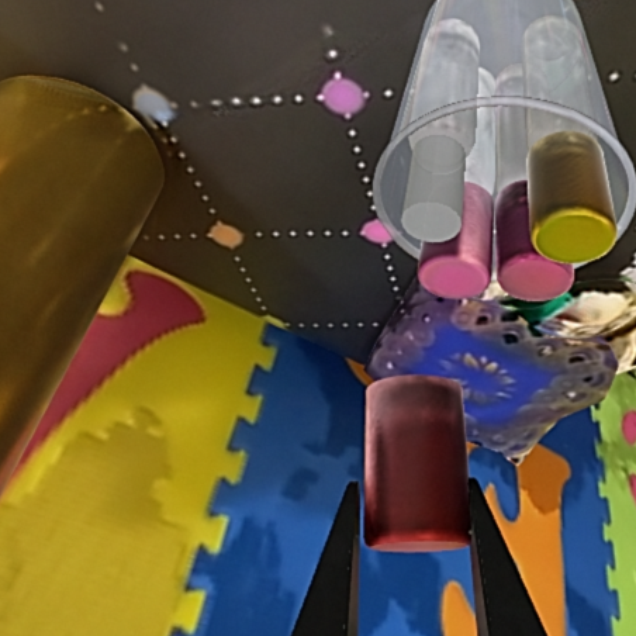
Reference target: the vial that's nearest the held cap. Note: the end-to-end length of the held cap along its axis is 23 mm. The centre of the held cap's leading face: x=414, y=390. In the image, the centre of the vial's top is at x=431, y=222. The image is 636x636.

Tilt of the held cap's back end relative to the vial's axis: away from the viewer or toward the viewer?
away

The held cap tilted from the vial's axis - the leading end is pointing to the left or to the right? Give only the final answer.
left

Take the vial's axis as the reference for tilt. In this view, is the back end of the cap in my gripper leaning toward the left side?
No

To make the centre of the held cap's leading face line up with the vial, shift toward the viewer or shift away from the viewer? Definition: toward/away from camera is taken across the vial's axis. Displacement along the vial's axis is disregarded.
toward
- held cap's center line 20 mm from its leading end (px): x=418, y=521
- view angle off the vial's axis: 48.6 deg
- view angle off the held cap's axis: 71.8 deg
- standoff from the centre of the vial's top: 34 mm
